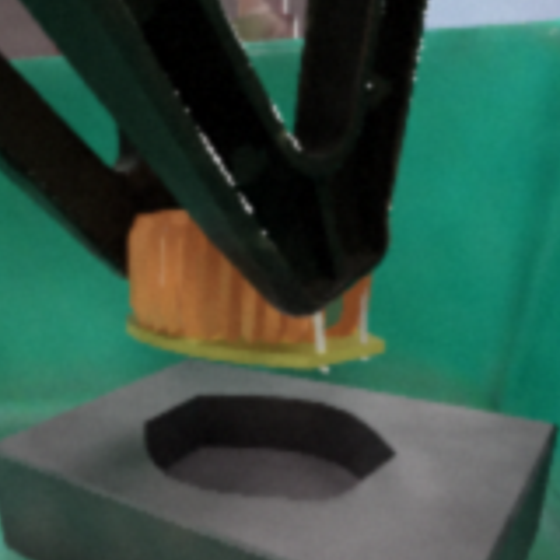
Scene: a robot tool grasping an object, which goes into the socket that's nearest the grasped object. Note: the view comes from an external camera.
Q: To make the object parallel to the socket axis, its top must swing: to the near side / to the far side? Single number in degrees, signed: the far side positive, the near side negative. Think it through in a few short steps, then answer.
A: If it were straight, the object would be seen about 74° from end-on
It's seen about 79° from end-on
Its top leans 79 - 74 = 5° to the far side, so its leading end points to the near side
=> -5
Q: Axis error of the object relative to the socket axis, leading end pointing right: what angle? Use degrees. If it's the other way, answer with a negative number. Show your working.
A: Leading end at (242, 340)
10 mm back along its center line: (247, 263)
If it were straight, that would be at (240, 264)
The difference has a component of 6.6 px right
At about 7.88 px/mm, that's 6.6 / 7.88 = 0.8 mm
Its top leans asin(0.8 / 10) = 5° that way, so its leading end points left
=> -5
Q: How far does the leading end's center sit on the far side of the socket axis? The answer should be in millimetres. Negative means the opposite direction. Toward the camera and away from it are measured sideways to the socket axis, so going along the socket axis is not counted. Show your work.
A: Leading end at (242, 340), socket at (260, 437)
Gap along the axis ≈ 13.2 mm
Pushed straight in, it lands at (245, 430)
Its miss has a component of 7.1 px to the far side
Scale that way ≈ 2.99 px/mm
Offset = 7.1 / 2.99 = 2.4 mm
=> 2.4
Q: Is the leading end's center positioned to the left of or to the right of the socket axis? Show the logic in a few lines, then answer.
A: Leading end at (242, 340), socket at (260, 437)
Gap along the axis ≈ 13.2 mm
Pushed straight in, it lands at (245, 430)
Its miss has a component of 14.9 px left
Scale that way ≈ 7.15 px/mm
Offset = 14.9 / 7.15 = 2.1 mm
=> left
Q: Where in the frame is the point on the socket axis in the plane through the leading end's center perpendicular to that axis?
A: (258, 345)
